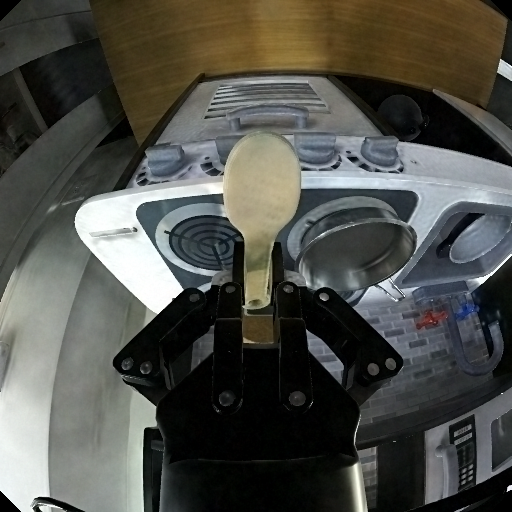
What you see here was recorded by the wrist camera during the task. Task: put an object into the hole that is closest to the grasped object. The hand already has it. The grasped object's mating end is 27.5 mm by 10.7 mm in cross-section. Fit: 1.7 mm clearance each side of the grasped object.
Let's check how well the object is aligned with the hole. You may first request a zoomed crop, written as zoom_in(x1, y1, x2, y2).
zoom_in(210, 230, 330, 350)
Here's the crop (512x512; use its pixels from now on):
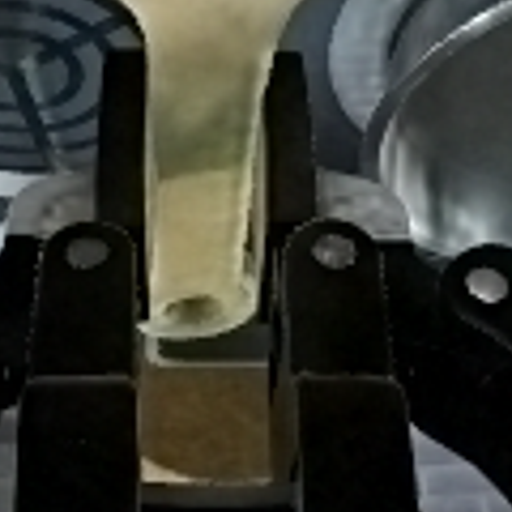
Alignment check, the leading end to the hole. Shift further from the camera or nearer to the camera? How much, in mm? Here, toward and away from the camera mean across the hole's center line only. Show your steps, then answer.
Leading end at (190, 320), hole at (228, 331)
Gap along the axis ≈ 0.8 mm
Pushed straight in, it lands at (189, 321)
Its miss has a component of 5.6 px further from the camera
Scale that way ≈ 4.2 px/mm
Offset = 5.6 / 4.2 = 1.3 mm
Final answer: Nearer, 1.3 mm
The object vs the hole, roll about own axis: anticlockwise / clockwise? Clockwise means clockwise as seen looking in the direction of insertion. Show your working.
Across its leading end, its midline runs from (162, 323) to (217, 317)
Matched to the hole, that would run from (162, 320) to (217, 320)
So it's rolled about 7° anticlockwise
Final answer: Anticlockwise
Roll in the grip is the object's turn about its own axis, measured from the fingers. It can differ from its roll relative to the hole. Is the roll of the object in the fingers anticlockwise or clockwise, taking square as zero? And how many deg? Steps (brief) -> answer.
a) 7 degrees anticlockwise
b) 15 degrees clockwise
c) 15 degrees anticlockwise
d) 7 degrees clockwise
Across its leading end, its midline runs from (162, 323) to (217, 317)
Square in the fingers, that would run from (162, 319) to (217, 320)
So it's rolled about 7° anticlockwise
Final answer: a
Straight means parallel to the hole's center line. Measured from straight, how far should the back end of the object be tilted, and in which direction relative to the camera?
4°, toward the camera
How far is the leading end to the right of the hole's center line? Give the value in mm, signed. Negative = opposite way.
-8.7
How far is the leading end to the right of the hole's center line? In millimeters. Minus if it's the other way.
-8.7
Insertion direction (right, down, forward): [-0.03, 0.57, 0.82]
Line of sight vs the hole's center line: 23 degrees
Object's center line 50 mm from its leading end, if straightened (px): (197, 207)
